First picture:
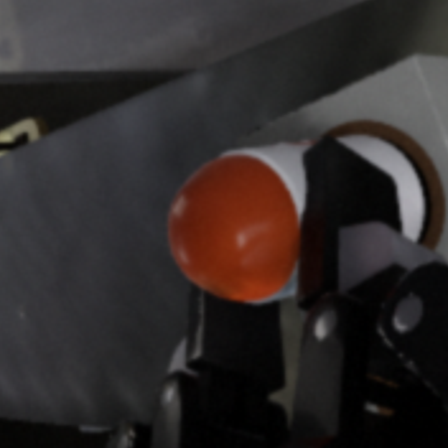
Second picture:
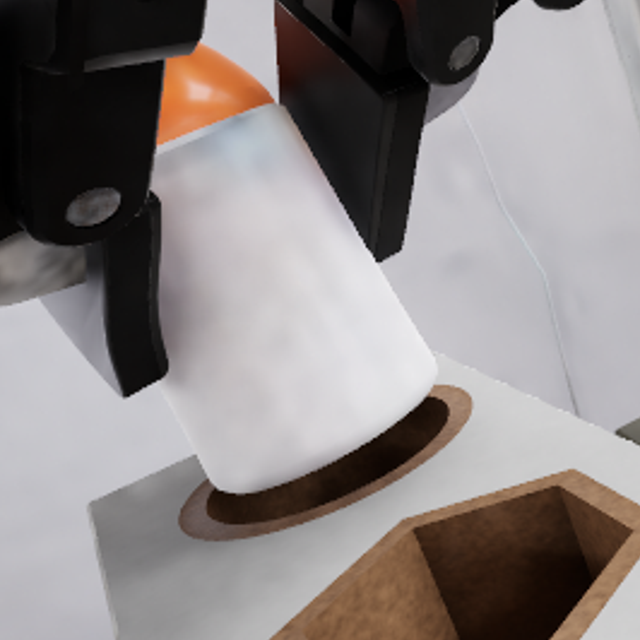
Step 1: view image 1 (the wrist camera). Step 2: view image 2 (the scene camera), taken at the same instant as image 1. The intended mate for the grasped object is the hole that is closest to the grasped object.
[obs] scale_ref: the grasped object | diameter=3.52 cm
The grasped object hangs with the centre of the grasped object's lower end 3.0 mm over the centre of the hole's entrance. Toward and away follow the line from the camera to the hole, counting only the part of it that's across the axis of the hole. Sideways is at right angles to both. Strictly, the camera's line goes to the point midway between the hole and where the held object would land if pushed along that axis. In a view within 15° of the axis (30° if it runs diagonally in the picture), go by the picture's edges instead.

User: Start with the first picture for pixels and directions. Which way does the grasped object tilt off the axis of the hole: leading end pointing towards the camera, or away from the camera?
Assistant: towards
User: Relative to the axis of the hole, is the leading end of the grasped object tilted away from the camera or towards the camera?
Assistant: towards
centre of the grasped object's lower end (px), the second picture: [334, 430]
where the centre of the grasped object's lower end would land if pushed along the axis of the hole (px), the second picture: [342, 447]
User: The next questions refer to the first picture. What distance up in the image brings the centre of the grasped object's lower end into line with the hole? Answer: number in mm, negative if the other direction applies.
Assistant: -0.1
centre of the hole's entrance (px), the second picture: [331, 453]
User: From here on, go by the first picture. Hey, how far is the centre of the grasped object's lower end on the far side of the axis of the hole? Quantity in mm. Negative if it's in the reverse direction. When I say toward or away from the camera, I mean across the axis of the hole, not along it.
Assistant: -1.8
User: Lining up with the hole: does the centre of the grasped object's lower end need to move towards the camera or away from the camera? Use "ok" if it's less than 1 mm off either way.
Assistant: away
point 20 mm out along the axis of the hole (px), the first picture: [328, 217]
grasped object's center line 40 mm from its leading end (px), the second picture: [195, 188]
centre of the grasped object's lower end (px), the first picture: [366, 203]
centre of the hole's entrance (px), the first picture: [365, 204]
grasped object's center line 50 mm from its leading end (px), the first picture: [228, 230]
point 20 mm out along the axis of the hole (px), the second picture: [278, 333]
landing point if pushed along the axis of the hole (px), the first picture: [371, 201]
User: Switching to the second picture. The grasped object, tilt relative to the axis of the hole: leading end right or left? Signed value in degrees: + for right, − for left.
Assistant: 6
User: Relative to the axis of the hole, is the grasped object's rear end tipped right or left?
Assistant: left
